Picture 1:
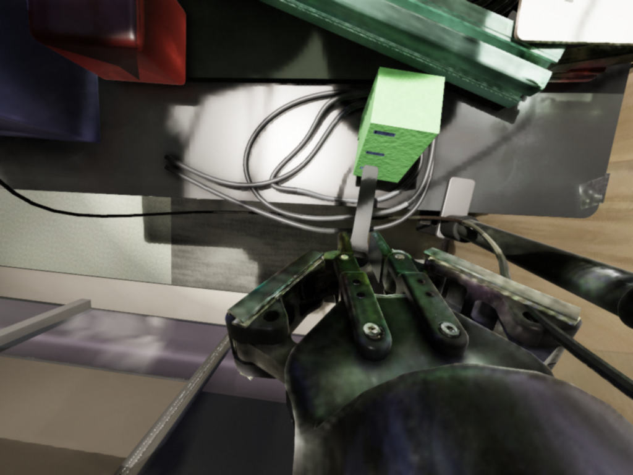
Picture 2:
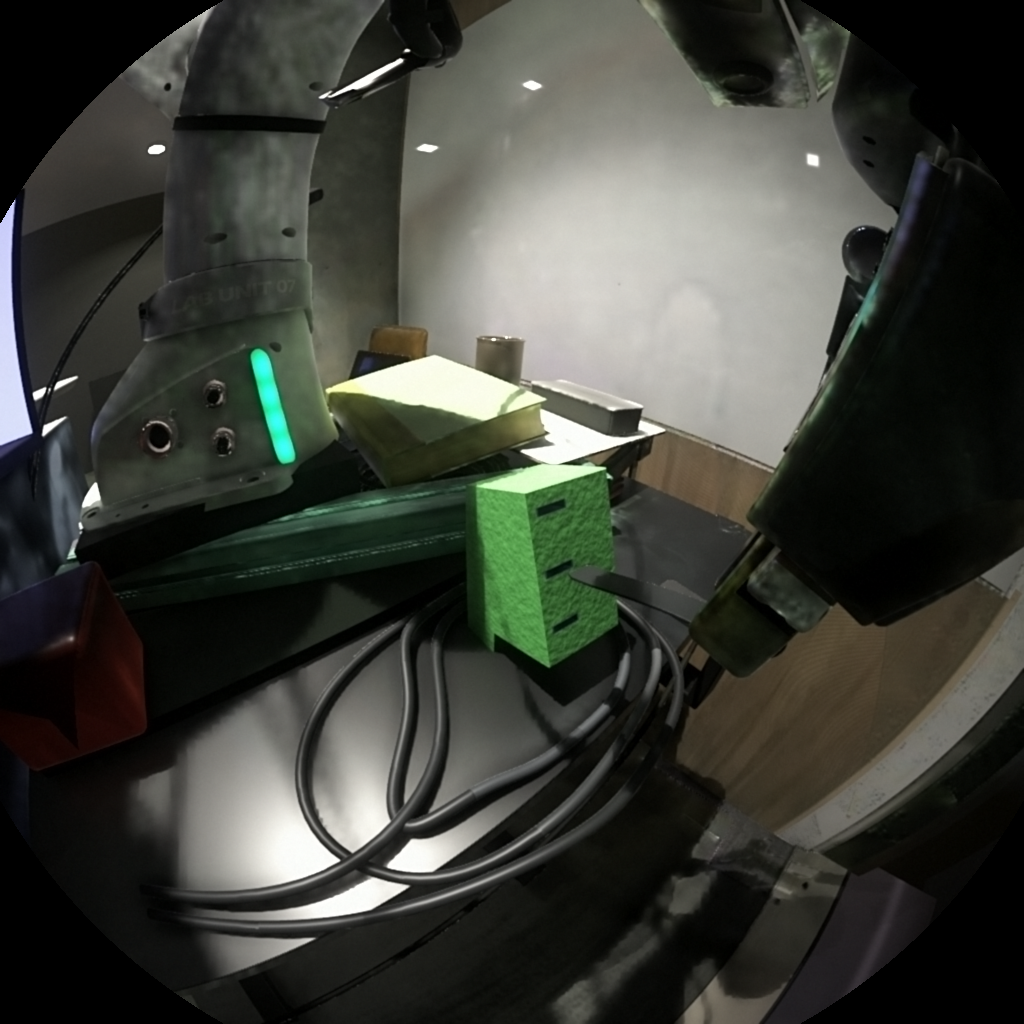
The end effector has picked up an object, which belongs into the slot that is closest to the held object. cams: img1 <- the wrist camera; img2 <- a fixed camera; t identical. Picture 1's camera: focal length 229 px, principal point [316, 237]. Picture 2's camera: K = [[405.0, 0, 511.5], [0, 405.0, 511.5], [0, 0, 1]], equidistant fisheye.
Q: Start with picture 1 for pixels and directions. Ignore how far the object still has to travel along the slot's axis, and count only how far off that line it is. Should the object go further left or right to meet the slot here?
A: right
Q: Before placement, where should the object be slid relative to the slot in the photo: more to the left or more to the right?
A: It should be slid more to the right.
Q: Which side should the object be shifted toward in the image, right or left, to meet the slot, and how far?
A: Right, 1.5 mm
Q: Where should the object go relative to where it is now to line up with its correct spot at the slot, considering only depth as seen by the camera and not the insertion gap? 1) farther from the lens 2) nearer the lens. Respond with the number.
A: 1
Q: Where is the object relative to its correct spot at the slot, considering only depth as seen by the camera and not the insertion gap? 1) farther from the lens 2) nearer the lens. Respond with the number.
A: 2
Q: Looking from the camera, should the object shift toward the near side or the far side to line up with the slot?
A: Far side
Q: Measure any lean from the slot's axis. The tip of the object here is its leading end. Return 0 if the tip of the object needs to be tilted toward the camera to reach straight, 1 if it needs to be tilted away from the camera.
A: 1
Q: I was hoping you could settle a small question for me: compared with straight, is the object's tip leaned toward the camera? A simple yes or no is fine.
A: Yes
